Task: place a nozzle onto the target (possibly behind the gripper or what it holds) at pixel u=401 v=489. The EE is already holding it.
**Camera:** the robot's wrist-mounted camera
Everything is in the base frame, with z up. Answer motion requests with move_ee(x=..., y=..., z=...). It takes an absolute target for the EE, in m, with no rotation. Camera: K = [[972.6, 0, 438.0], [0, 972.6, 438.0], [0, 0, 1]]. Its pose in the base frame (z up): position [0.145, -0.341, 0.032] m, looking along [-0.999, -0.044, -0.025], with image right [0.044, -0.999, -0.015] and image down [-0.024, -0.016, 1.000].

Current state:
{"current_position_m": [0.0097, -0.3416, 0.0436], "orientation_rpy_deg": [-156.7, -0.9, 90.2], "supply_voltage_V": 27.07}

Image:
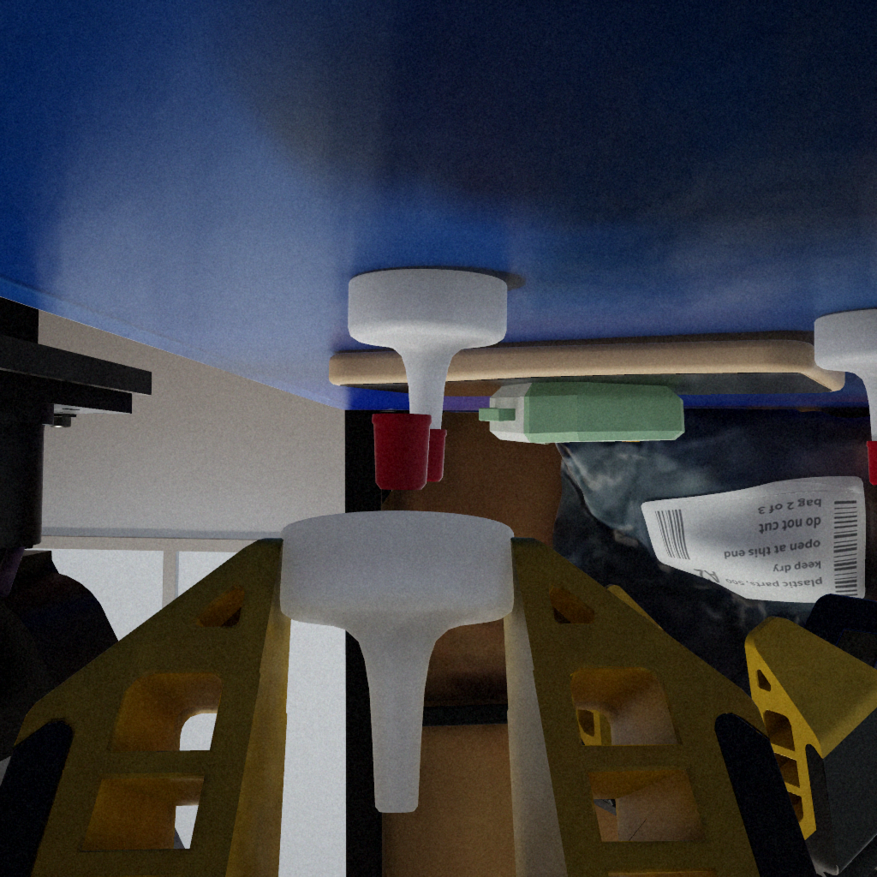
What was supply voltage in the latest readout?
27.07 V

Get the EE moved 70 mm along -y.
move_ee(x=0.0097, y=-0.4116, z=0.0436)
